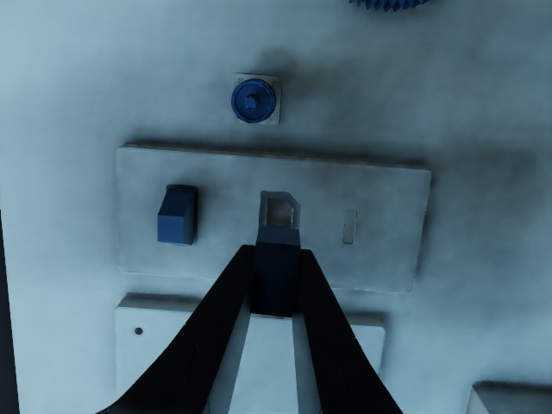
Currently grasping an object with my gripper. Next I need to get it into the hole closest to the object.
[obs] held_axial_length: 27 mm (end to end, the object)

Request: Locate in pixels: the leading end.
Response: (276, 249)

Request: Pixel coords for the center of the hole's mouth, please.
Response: (278, 222)

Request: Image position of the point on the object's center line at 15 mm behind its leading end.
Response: (275, 265)

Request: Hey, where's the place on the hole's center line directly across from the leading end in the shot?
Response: (277, 244)

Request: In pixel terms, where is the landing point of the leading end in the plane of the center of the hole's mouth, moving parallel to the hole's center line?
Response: (278, 226)

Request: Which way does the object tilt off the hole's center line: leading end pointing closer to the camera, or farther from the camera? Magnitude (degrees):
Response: 3° farther

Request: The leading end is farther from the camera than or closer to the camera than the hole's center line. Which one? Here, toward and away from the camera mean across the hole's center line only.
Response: Farther

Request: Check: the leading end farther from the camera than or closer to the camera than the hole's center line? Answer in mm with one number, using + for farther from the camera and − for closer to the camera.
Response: +1.8

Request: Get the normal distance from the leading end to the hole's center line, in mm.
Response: 1.9
